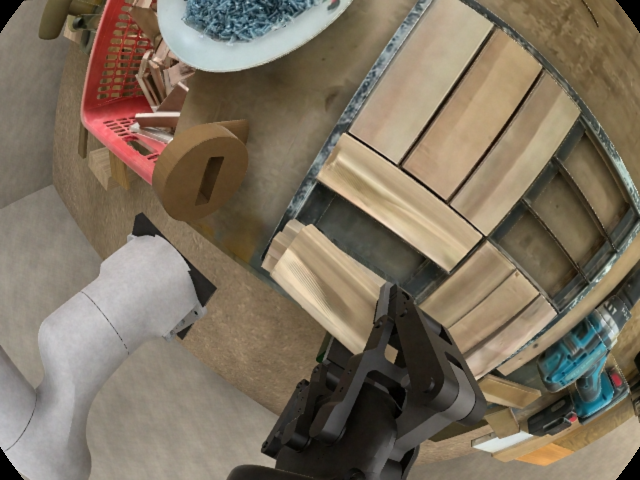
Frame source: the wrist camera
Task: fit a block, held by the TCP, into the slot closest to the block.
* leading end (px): (289, 250)
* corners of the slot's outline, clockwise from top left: (209, 157), (224, 156), (208, 203), (194, 206)
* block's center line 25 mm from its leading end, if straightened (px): (315, 275)
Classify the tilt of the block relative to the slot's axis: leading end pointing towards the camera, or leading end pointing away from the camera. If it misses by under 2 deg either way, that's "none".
towards
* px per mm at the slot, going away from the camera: 0.7
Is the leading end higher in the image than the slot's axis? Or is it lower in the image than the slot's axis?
higher
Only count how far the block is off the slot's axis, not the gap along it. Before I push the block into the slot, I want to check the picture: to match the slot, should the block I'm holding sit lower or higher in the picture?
lower
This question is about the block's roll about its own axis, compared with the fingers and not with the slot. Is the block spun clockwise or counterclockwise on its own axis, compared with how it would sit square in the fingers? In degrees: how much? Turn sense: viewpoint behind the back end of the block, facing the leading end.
2 deg clockwise
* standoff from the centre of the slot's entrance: 92.9 mm
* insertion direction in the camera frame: [-0.72, -0.66, 0.22]
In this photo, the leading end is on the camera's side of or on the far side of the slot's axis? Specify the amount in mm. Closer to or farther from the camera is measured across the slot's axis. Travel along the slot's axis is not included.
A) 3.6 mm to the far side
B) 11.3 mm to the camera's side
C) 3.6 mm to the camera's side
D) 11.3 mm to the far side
C
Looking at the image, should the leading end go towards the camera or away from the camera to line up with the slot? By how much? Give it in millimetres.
3.6 mm away
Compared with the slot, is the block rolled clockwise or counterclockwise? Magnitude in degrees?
4 deg clockwise
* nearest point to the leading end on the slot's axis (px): (282, 258)
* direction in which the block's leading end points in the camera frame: [-0.72, -0.67, 0.15]
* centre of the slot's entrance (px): (208, 181)
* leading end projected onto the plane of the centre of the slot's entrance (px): (213, 173)
